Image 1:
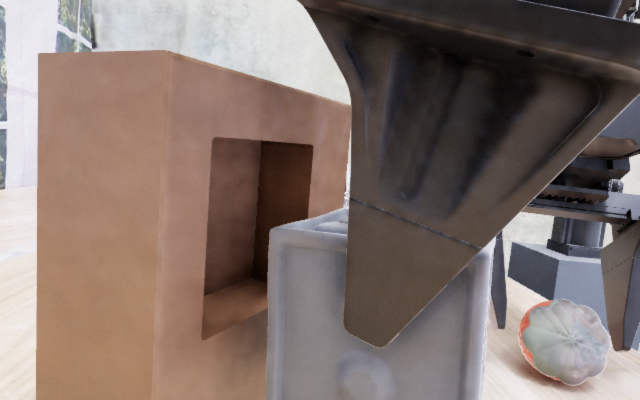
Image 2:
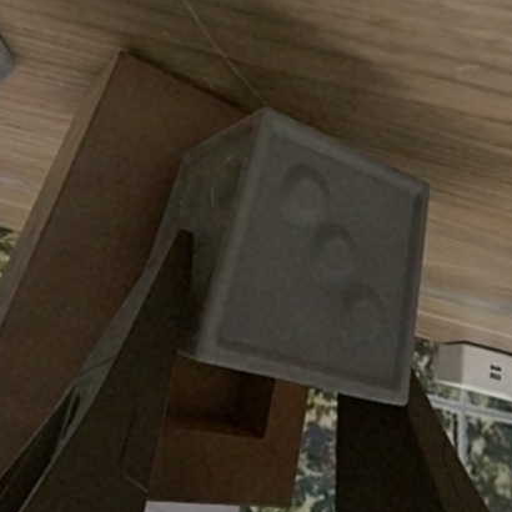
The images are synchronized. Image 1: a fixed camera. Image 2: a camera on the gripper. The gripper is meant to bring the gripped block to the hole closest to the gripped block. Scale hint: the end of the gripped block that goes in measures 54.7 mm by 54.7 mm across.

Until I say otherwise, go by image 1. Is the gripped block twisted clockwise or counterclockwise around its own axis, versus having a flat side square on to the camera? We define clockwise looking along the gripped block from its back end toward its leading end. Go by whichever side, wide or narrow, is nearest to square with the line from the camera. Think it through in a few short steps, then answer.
Across its leading end, its midline runs from (303, 378) to (309, 215)
Square to the camera, that would run from (291, 386) to (320, 217)
So it's rolled about 20° counterclockwise
=> Counterclockwise
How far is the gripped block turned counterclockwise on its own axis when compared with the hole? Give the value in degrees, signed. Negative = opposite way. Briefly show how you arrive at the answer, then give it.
Across its leading end, its midline runs from (303, 378) to (309, 215)
Matched to the hole, that would run from (303, 378) to (309, 215)
So it's rolled about 0°
=> 0
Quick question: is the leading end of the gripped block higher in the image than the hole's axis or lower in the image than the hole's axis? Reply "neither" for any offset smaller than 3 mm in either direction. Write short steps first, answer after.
Leading end at (306, 298), hole at (265, 228)
Gap along the axis ≈ 13.6 mm
Pushed straight in, it lands at (271, 289)
Its miss has a component of 58.0 px down in the image
Scale that way ≈ 3.07 px/mm
Offset = 58.0 / 3.07 = 18.9 mm
=> Lower
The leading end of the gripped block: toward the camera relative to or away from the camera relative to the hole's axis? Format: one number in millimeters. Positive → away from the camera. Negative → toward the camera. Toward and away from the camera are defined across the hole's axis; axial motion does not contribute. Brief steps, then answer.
Image 1: leading end at (306, 298), hole at (265, 228)
Image 2: leading end at (235, 258), hole at (214, 331)
Let g be the gap along the axis, d the offset away from image 1's camera, and s the offset downward in image 1
s ≈ 18.9 mm
In image 1 it looks 17.4 mm out along the axis: 0.84 g + 0.54 d - 0.04 s = 17.4
In image 2 it looks 2.3 mm out along the axis: 0.47 g - 0.82 d + 0.32 s = 2.3
Solving: g = 13.6 mm, d = 12.4 mm
=> +12.4
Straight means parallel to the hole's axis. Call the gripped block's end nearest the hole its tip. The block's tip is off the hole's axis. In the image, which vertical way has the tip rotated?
Down
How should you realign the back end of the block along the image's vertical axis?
Tilt it down
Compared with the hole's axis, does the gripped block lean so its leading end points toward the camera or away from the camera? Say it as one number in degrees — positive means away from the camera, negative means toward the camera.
-3
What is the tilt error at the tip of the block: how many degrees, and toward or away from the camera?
3° toward the camera
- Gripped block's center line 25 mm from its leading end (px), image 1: (381, 311)
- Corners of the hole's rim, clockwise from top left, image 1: (212, 136), (313, 144), (301, 290), (201, 342)
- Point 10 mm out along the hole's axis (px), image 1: (292, 233)
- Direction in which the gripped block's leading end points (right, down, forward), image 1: [-0.92, -0.07, 0.38]
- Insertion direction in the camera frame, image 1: [-0.89, -0.13, 0.45]
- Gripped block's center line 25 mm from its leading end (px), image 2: (273, 256)
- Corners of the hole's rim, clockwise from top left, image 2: (164, 223), (295, 268), (264, 439), (101, 418)
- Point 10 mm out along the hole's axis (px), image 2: (229, 333)
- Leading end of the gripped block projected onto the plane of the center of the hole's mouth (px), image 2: (215, 259)
